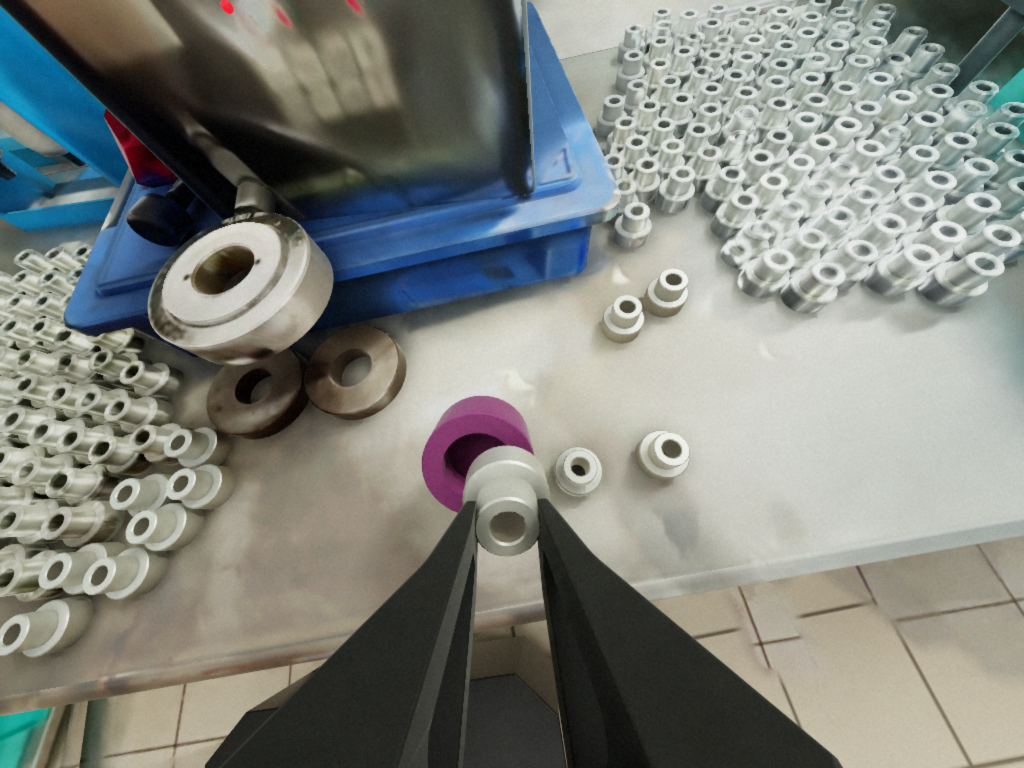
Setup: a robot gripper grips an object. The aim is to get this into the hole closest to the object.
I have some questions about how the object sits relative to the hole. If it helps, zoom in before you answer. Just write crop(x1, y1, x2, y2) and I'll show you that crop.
crop(440, 340, 690, 590)
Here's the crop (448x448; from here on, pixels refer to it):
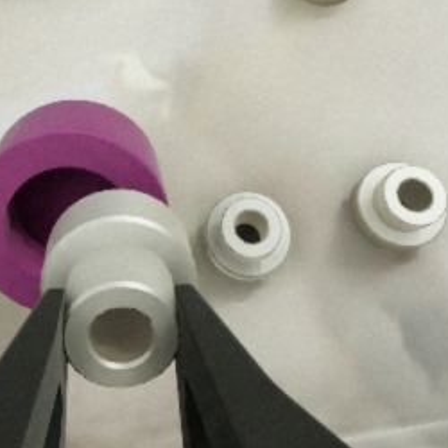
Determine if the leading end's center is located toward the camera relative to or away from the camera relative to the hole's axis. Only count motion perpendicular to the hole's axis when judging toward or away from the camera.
toward
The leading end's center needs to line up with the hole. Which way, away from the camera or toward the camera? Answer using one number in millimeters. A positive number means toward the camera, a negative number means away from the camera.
-7
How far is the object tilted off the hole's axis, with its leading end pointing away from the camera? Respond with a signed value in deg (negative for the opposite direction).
0
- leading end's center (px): [118, 256]
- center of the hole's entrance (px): [68, 227]
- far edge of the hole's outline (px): [65, 285]
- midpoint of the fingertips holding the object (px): [120, 312]
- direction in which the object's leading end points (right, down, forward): [-0.04, -0.22, 0.97]
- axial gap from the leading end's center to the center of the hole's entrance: 25 mm
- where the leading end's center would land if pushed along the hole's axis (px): [117, 204]
